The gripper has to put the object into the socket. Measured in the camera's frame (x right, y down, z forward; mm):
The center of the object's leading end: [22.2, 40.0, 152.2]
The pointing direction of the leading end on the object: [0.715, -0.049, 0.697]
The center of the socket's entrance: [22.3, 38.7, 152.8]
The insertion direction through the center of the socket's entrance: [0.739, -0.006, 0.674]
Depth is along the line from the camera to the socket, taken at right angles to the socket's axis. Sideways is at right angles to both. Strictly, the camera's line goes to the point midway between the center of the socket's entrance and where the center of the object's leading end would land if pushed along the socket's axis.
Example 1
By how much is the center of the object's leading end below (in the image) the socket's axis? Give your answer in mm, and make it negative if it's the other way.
1.3
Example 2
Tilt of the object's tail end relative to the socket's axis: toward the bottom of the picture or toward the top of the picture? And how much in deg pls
Down, 3°
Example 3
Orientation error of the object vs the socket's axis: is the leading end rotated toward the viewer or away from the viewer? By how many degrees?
Away, 1°
